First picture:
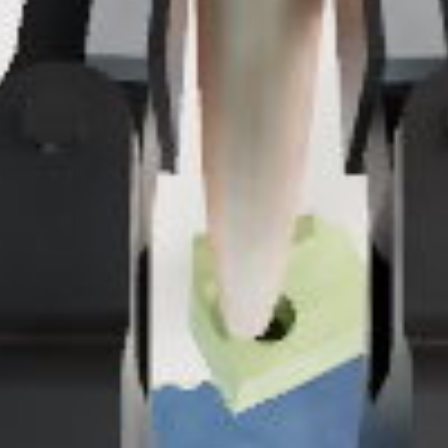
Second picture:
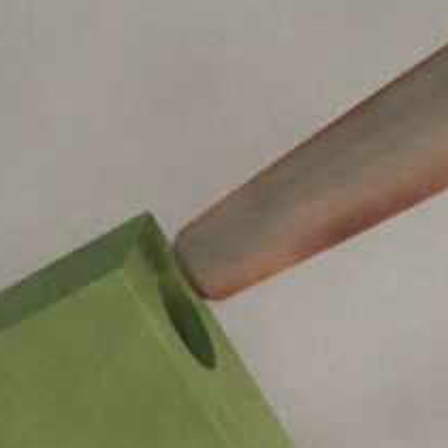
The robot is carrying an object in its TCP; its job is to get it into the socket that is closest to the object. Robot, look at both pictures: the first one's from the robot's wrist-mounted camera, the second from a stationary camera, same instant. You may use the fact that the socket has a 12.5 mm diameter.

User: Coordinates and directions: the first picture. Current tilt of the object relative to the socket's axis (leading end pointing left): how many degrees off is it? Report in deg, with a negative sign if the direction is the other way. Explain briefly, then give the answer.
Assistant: Leading end at (246, 319)
50 mm back along its center line: (251, 219)
If it were straight, that would be at (267, 232)
The difference has a component of 19.6 px left
At about 6.07 px/mm, that's 19.6 / 6.07 = 3.2 mm
Its tail end leans asin(3.2 / 50) = 4° that way, so its leading end points right
So: -4
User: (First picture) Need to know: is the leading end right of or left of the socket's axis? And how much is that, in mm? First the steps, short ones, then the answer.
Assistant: Leading end at (246, 319), socket at (266, 315)
Gap along the axis ≈ 3.1 mm
Pushed straight in, it lands at (245, 323)
Its miss has a component of 17.7 px left
Scale that way ≈ 4.78 px/mm
Offset = 17.7 / 4.78 = 3.7 mm
So: left, 3.7 mm
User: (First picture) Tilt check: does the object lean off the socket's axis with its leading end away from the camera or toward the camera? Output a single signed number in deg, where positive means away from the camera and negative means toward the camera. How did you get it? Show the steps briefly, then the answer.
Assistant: If it were straight, the object would be seen about 17° from end-on
It's seen about 20° from end-on
Its tail end leans 20 - 17 = 3° away from the camera, so its leading end points toward the camera
So: -3
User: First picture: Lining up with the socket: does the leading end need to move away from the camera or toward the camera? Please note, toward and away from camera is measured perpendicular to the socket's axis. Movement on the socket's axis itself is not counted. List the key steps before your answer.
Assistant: The first picture: leading end at (246, 319), socket at (266, 315)
The second picture: leading end at (188, 273), socket at (187, 320)
Let g be the gap along the axis, d the offset away from the first picture's camera, and s the offset to the right in the first picture
s ≈ -3.7 mm
In the first picture it looks -2.0 mm out along the axis: 0.31 g + 0.95 d + 0.03 s = -2.0
In the second picture it looks 2.7 mm out along the axis: 0.97 g + 0.23 d - 0.12 s = 2.7
Solving: g = 3.0 mm, d = -3.0 mm
So: away
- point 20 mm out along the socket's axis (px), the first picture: (275, 285)
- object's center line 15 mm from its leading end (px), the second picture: (302, 205)
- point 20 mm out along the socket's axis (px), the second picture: (339, 239)
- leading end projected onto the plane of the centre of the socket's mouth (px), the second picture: (165, 285)
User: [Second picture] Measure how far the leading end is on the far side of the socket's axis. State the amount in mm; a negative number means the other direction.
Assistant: -0.9
